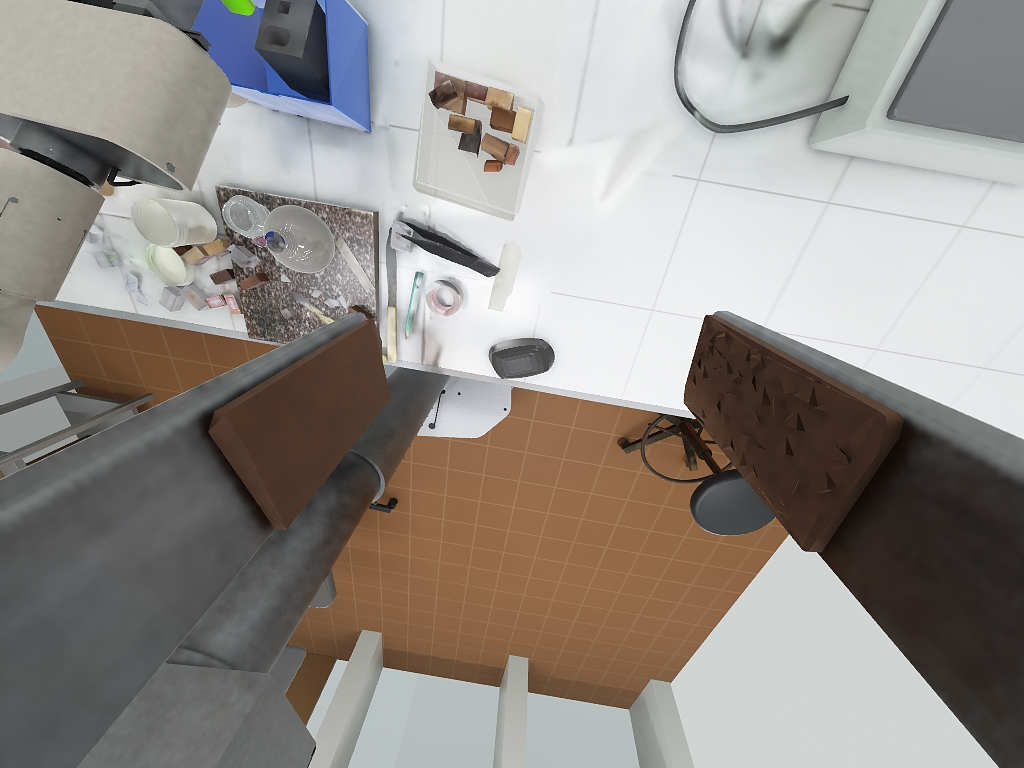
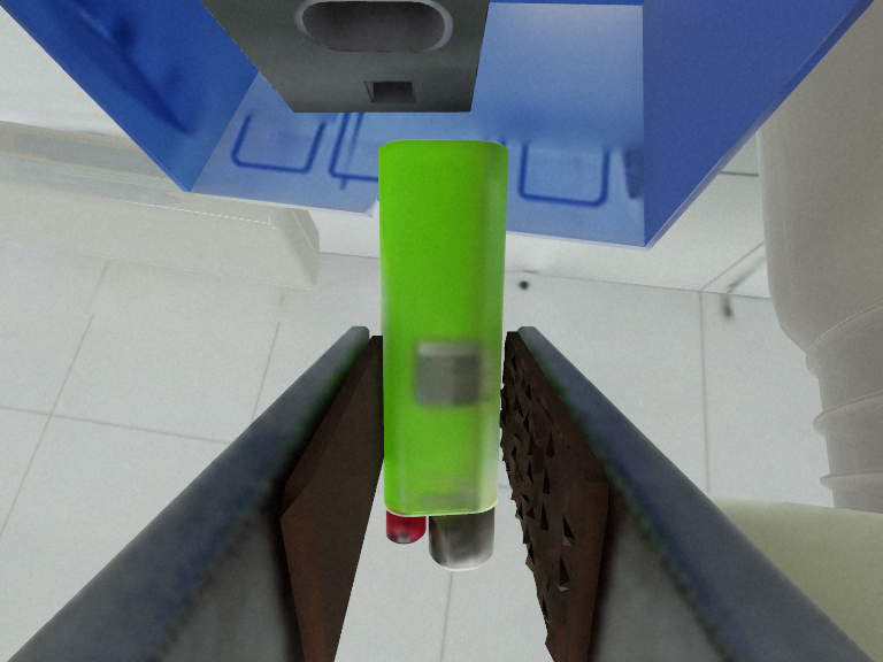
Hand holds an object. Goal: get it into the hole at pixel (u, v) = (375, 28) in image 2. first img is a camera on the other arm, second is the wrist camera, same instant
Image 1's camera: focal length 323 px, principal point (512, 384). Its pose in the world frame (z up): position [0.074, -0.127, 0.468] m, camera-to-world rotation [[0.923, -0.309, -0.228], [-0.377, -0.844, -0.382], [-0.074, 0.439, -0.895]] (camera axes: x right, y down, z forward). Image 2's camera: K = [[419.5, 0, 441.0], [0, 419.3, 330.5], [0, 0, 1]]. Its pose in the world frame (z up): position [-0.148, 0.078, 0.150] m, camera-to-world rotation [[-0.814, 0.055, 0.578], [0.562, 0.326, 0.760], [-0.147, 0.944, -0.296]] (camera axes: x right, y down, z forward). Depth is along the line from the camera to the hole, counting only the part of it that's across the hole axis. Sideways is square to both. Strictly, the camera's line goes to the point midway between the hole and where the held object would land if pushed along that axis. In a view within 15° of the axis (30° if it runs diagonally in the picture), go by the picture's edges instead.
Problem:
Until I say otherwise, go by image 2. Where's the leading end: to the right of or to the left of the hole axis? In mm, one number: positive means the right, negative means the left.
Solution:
12.7
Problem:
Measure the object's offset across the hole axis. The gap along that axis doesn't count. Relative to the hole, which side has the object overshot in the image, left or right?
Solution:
Right
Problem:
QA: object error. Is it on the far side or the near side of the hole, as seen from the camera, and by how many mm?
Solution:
Near side, 1.3 mm
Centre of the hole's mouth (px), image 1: (277, 36)
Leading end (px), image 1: (243, 8)
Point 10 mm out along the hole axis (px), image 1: (268, 24)
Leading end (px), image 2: (443, 145)
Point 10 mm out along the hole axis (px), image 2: (376, 84)
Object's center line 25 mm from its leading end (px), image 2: (443, 275)
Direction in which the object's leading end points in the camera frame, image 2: [0.00, -0.99, -0.11]
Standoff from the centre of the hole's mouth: 21.5 mm
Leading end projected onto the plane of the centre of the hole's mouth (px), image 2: (443, 26)
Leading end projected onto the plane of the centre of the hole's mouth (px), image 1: (265, 34)
